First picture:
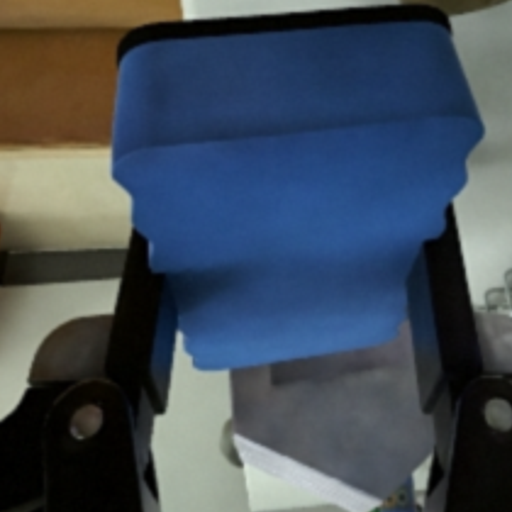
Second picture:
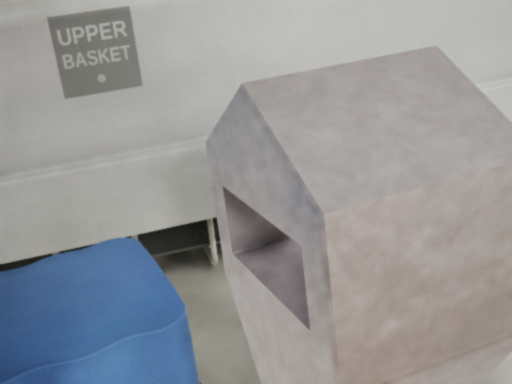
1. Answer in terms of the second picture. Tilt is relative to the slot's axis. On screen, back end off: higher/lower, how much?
Lower, 2°
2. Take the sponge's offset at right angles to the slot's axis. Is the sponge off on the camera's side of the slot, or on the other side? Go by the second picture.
the camera's side
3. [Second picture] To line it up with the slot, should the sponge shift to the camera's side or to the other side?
the other side
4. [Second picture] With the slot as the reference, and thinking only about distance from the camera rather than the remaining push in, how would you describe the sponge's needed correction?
Further from the camera
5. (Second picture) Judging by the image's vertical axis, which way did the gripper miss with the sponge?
Down
